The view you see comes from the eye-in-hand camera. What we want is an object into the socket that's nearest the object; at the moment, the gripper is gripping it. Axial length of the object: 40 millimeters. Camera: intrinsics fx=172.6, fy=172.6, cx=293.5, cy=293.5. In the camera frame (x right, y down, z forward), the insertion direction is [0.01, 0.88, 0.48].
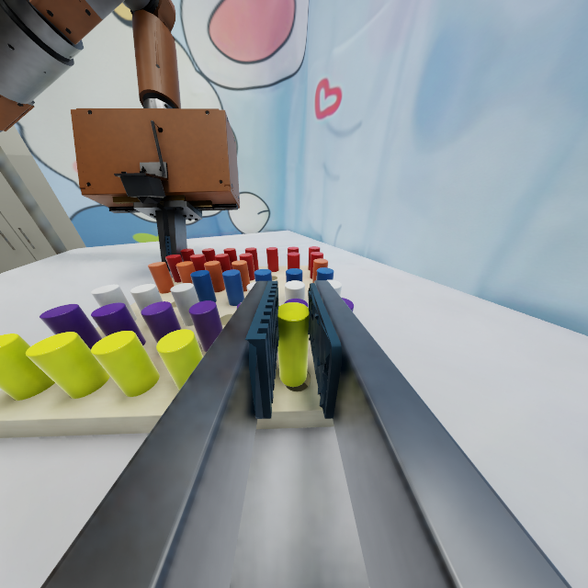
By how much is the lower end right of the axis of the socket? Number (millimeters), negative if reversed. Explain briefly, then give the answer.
Lower end at (293, 374), socket at (296, 378)
Gap along the axis ≈ 0.4 mm
Pushed straight in, it lands at (293, 375)
Its miss has a component of 3.6 px left
Scale that way ≈ 1.91 px/mm
Offset = 3.6 / 1.91 = 1.9 mm
Answer: -1.9
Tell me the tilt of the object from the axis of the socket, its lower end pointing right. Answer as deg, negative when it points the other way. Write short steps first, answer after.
Lower end at (293, 374)
30 mm back along its center line: (293, 329)
If it were straight, that would be at (292, 330)
The difference has a component of 0.7 px right
At about 2.25 px/mm, that's 0.7 / 2.25 = 0.3 mm
Its top leans asin(0.3 / 30) = 1° that way, so its lower end points left
Answer: -1
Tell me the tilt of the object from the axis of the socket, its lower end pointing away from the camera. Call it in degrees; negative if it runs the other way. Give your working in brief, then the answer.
If it were straight, the object would be seen about 36° from end-on
It's seen about 37° from end-on
Its top leans 37 - 36 = 1° away from the camera, so its lower end points toward the camera
Answer: -1
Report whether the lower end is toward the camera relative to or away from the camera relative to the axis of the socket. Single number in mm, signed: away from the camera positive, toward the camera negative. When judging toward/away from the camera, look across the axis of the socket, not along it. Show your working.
Lower end at (293, 374), socket at (296, 378)
Gap along the axis ≈ 0.4 mm
Pushed straight in, it lands at (293, 375)
Its miss has a component of 3.0 px away from the camera
Scale that way ≈ 1.72 px/mm
Offset = 3.0 / 1.72 = 1.7 mm
Answer: 1.7
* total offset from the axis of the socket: 2.6 mm
